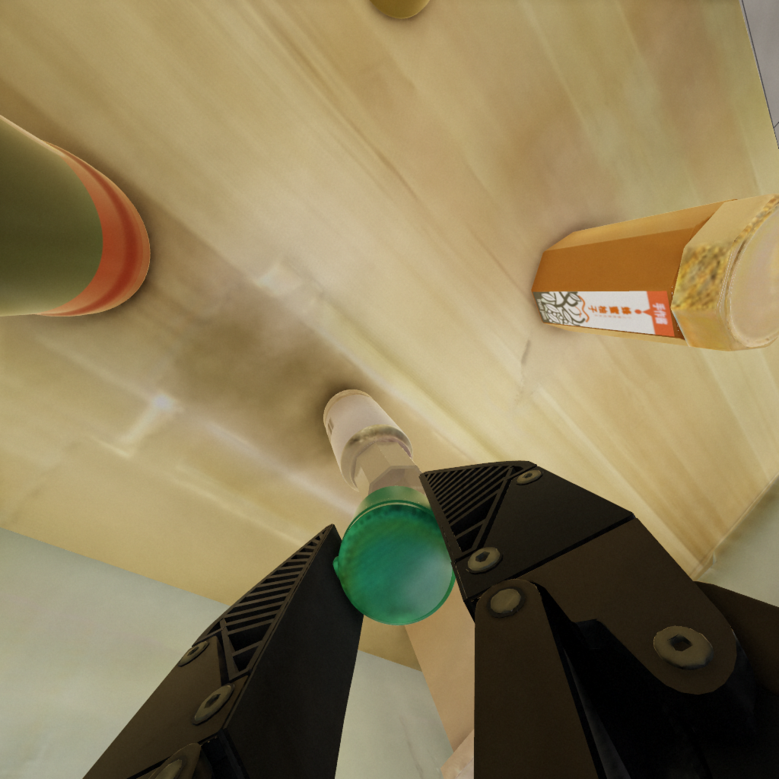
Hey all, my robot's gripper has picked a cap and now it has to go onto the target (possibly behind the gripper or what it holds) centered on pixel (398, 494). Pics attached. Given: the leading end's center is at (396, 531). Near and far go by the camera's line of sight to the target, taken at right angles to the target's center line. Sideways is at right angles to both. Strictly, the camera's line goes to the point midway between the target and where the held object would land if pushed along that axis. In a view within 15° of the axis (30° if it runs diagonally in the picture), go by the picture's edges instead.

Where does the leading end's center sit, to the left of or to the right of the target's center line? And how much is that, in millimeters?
left, 7.4 mm

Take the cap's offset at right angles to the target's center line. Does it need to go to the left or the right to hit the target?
right

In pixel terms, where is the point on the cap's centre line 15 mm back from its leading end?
(396, 549)

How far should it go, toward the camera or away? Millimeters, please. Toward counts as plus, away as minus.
+1.2 mm

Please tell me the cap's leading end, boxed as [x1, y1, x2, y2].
[350, 485, 442, 578]

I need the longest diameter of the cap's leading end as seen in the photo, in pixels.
93 px

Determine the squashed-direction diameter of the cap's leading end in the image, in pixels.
91 px

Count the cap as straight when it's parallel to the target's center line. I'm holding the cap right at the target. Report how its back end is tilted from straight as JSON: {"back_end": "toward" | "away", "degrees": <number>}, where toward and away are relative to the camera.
{"back_end": "toward", "degrees": 25}

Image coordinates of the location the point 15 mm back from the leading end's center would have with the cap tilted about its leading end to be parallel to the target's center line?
(411, 562)

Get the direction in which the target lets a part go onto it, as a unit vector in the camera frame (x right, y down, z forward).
[-0.31, -0.27, 0.91]

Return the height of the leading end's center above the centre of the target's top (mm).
15.4 mm

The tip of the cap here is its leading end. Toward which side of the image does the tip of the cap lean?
Right

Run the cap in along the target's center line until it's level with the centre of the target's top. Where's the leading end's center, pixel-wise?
(384, 506)

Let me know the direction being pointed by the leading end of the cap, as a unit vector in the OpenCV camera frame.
[0.02, 0.04, 1.00]
